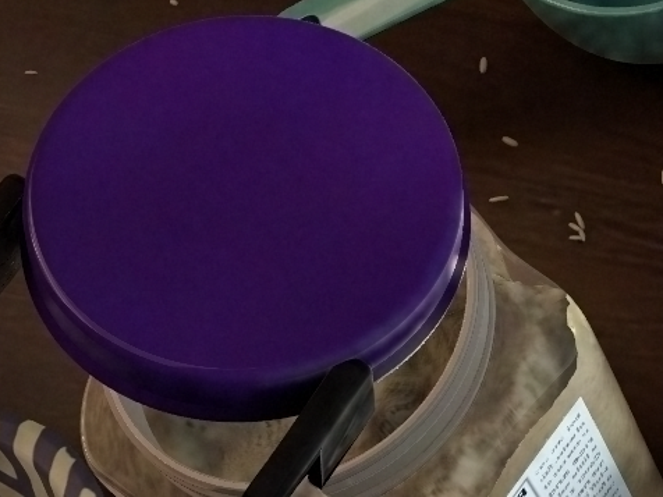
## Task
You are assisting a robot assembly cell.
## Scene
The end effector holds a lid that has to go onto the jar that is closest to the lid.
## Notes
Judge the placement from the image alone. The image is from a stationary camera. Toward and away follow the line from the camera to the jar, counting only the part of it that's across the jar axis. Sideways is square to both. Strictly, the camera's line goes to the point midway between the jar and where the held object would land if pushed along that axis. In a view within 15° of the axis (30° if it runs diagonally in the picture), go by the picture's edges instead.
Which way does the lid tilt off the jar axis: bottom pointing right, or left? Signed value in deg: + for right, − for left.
-15

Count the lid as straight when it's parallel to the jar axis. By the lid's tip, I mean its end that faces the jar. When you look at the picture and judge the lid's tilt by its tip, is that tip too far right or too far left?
The tip is too far left.

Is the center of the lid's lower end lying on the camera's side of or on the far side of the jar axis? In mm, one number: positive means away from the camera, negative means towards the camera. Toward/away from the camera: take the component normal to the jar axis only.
2.5

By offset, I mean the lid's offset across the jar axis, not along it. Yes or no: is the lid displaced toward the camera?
No

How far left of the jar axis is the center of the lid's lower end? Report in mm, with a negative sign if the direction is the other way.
-3.4

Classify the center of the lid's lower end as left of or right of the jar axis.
right
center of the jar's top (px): (284, 304)
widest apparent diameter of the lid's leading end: 450 px
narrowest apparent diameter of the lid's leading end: 376 px
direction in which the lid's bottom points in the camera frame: [-0.04, 0.58, 0.82]
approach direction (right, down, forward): [0.22, 0.49, 0.84]

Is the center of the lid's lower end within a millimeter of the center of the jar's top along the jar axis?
no
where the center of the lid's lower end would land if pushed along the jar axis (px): (292, 287)
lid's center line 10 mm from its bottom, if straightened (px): (232, 202)
